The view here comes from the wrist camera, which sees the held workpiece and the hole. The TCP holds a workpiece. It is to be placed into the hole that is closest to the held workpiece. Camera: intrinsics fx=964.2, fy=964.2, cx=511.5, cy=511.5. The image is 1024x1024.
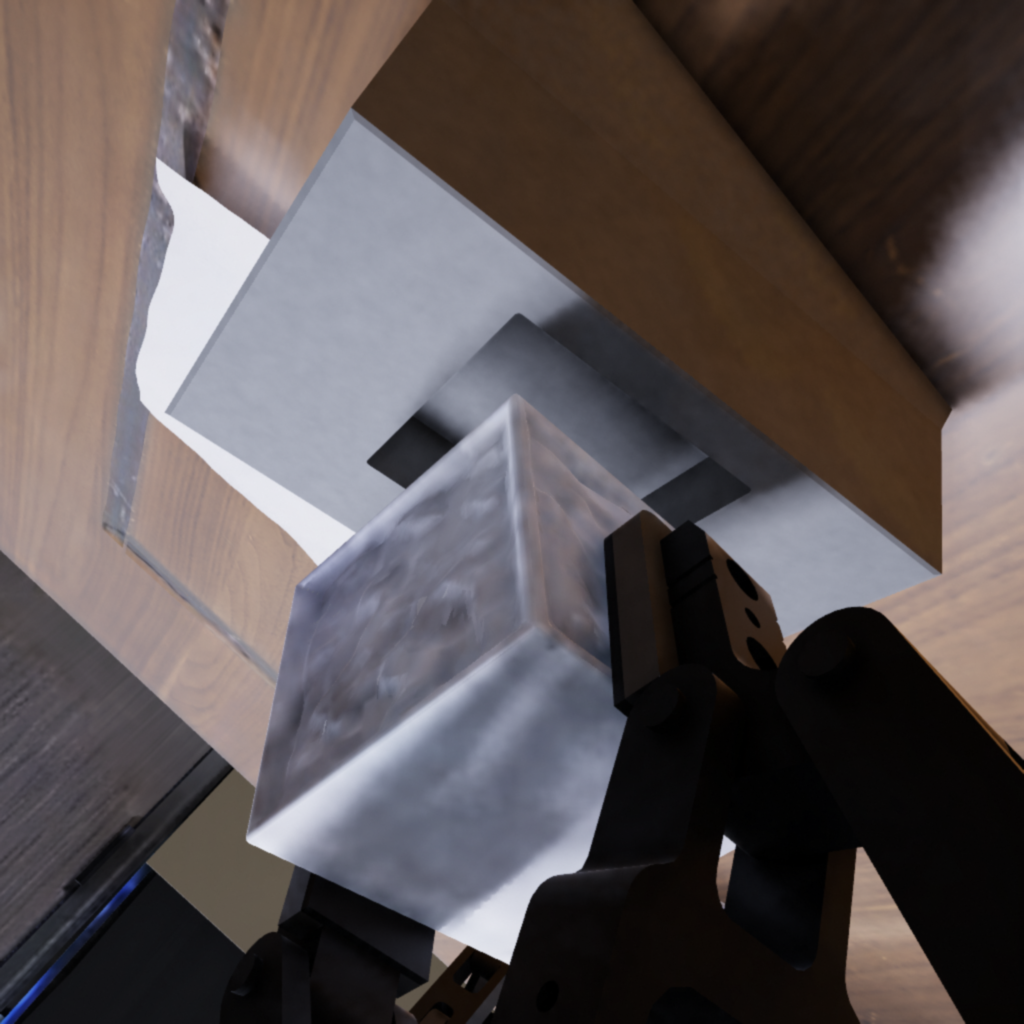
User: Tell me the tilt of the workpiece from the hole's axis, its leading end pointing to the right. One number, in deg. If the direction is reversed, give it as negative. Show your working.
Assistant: Leading end at (508, 575)
50 mm back along its center line: (524, 824)
If it were straight, that would be at (413, 851)
The difference has a component of 93.4 px to the right
At about 7.27 px/mm, that's 93.4 / 7.27 = 12.8 mm
Its rear end leans asin(12.8 / 50) = 15° that way, so its leading end points to the left
Answer: -15
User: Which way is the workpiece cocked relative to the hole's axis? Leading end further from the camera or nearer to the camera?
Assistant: Further
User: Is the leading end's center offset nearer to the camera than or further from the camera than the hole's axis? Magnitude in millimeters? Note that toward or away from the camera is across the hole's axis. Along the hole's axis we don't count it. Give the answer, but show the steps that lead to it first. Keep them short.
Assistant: Leading end at (508, 575), hole at (546, 475)
Gap along the axis ≈ 24.7 mm
Pushed straight in, it lands at (544, 473)
Its miss has a component of 1.1 px nearer to the camera
Scale that way ≈ 3.42 px/mm
Offset = 1.1 / 3.42 = 0.3 mm
Answer: Nearer, 0.3 mm
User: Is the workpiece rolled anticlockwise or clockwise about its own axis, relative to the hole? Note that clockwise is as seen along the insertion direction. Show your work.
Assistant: Across its leading end, its midline runs from (405, 655) to (626, 484)
Matched to the hole, that would run from (423, 665) to (608, 471)
So it's rolled about 9° clockwise
Answer: Clockwise
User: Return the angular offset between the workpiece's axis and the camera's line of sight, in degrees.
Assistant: 41°
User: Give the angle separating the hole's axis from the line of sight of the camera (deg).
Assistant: 50°
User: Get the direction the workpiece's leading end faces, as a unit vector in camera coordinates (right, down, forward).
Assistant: [-0.05, -0.61, 0.79]
